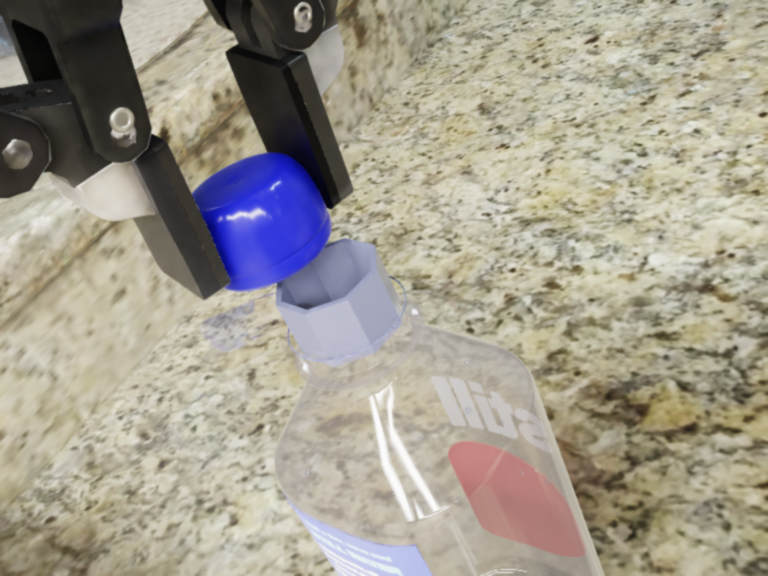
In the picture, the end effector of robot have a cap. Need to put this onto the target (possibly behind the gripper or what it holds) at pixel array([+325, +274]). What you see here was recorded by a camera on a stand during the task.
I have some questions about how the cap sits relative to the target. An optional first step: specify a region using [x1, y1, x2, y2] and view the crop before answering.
[180, 100, 470, 390]
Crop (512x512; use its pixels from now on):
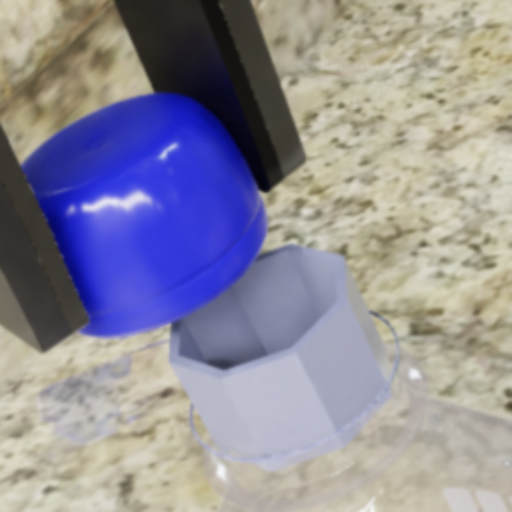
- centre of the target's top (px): (256, 307)
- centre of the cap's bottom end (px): (167, 270)
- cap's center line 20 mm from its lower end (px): (99, 146)
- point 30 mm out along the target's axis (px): (160, 117)
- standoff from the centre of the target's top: 4.0 mm
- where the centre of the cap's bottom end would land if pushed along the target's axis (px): (179, 292)
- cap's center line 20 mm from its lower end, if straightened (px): (102, 150)
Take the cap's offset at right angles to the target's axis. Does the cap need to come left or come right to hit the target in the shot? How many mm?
Right, 8.2 mm
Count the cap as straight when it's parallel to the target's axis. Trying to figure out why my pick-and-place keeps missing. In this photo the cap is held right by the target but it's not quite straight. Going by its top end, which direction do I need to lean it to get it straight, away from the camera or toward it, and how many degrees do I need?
Toward the camera, 4°
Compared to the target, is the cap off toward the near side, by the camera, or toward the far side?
Toward the far side, 12.4 mm.
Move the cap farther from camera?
No
